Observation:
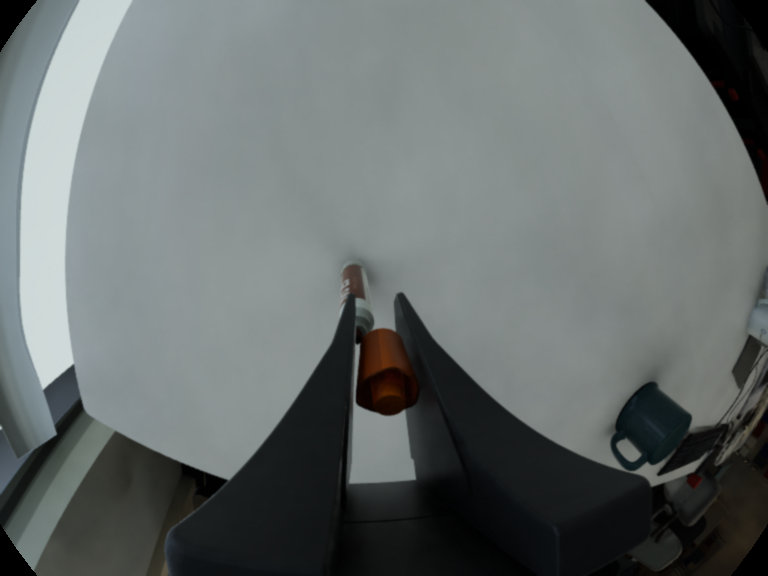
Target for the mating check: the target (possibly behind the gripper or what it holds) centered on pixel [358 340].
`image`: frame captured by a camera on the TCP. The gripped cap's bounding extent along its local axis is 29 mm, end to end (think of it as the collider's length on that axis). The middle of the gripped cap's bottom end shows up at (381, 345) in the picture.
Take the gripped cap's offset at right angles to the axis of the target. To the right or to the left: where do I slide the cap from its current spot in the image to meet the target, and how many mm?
To the left, 8.7 mm
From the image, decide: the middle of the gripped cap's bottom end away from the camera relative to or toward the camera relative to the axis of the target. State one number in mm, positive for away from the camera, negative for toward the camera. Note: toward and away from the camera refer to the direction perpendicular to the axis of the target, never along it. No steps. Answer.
-9.5
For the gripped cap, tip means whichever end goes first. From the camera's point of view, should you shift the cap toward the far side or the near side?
The far side
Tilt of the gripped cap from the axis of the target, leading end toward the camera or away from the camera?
toward
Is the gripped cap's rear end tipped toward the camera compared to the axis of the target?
no
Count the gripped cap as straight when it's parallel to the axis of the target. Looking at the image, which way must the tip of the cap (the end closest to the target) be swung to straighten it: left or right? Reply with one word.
left
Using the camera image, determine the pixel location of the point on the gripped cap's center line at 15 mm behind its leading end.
(385, 374)
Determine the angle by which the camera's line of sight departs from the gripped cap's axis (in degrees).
37
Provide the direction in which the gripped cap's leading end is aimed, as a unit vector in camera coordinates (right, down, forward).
[-0.09, -0.44, 0.89]
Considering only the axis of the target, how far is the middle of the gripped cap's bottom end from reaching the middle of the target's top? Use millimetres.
24.1 mm
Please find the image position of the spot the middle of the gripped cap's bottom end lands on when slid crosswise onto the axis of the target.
(360, 371)
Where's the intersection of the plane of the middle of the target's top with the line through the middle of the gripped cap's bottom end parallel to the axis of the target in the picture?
(375, 318)
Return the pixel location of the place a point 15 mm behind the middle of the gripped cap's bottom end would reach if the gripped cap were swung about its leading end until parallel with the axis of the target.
(386, 368)
